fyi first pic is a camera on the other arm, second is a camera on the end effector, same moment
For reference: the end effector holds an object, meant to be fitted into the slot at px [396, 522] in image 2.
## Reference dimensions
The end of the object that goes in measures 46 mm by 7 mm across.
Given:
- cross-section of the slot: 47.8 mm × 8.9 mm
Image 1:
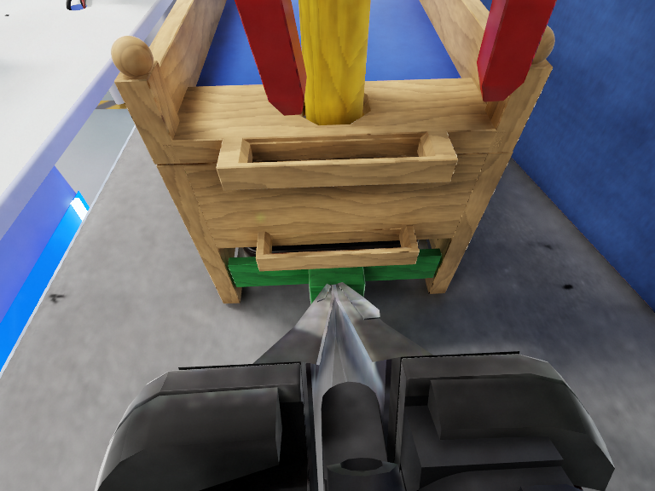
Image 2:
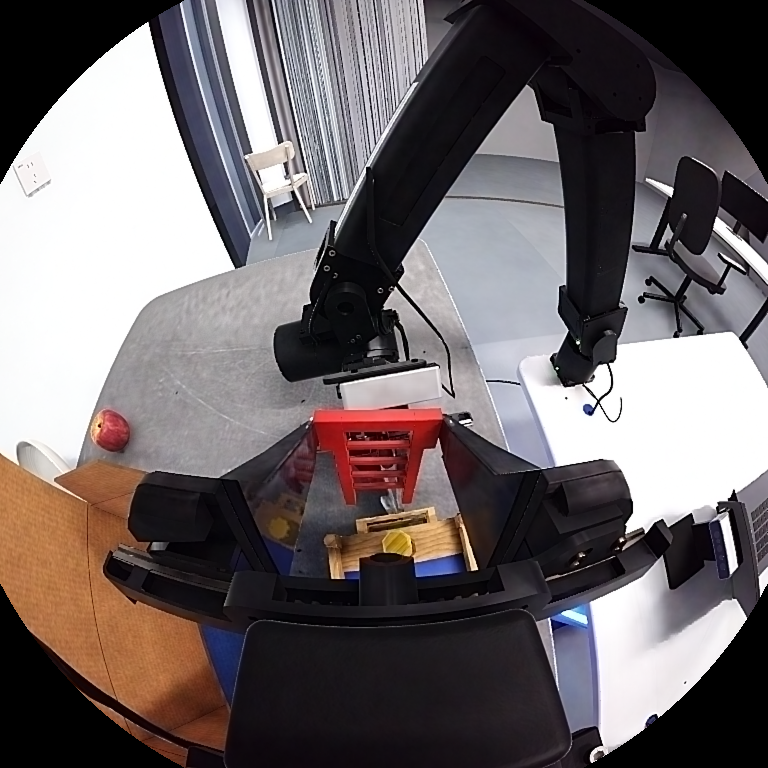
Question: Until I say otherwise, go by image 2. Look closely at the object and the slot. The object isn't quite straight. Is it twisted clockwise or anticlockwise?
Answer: clockwise

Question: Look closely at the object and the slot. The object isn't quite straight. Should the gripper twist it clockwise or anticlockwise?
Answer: anticlockwise

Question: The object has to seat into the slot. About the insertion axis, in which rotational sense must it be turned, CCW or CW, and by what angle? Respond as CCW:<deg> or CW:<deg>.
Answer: CCW:6.2

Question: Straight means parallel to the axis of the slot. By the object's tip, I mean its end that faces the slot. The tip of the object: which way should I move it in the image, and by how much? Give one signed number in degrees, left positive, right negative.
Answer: -5.8°

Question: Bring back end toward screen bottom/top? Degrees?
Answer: Toward screen bottom, 10.5°

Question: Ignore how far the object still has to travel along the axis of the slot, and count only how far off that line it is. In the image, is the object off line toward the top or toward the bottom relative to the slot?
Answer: Toward the top

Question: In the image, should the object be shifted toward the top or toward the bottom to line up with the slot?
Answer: Toward the bottom

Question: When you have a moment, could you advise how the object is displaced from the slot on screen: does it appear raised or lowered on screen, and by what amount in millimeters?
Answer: Raised, 12 mm

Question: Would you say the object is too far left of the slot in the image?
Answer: Yes

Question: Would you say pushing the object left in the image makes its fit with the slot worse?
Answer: Yes
